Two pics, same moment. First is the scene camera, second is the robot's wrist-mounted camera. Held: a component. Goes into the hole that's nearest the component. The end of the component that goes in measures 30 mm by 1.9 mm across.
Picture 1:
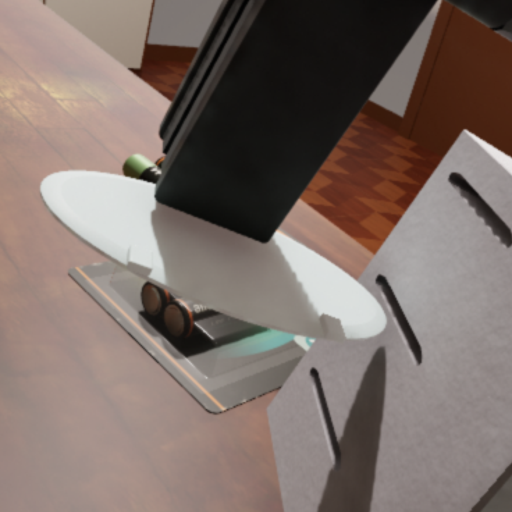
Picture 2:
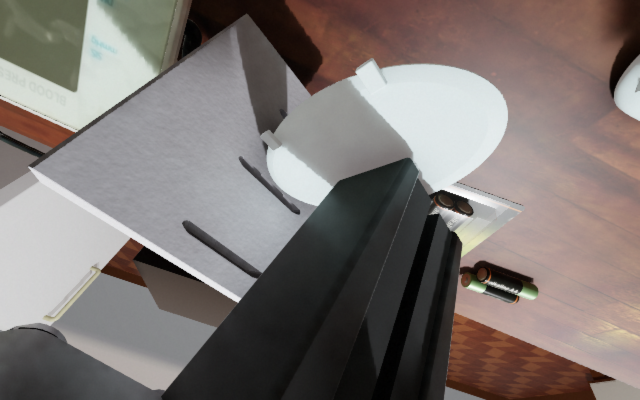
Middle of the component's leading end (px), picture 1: (383,313)
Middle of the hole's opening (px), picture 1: (397,314)
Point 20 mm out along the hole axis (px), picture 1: (314,276)
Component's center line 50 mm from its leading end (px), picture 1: (148,225)
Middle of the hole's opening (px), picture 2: (271,187)
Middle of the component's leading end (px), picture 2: (279,186)
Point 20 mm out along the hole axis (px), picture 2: (305,177)
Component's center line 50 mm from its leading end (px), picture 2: (405,138)
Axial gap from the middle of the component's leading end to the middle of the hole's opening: 2 mm
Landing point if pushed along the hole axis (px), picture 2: (277,187)
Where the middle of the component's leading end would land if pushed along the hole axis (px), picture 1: (390,316)
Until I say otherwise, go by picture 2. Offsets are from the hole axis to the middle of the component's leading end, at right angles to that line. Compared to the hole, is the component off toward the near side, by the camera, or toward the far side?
Toward the far side, 2 mm.
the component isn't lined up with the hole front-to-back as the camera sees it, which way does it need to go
forward, toward the camera
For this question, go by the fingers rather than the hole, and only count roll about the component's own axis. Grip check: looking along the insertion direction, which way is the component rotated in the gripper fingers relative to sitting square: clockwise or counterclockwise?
Counterclockwise
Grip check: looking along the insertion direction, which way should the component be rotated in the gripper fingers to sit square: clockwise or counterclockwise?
Clockwise
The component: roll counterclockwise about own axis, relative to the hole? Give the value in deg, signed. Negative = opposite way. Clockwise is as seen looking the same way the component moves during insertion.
-1
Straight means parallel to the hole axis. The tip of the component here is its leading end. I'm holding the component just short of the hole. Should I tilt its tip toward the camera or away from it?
Away from the camera.
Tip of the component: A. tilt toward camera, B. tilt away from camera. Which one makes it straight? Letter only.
B
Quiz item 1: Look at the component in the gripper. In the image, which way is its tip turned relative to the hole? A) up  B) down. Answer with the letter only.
B
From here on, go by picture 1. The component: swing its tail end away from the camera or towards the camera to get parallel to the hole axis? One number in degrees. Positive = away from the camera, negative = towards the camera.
-1
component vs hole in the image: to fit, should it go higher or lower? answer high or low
high
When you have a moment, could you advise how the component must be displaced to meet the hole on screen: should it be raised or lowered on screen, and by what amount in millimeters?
Raised, 1 mm
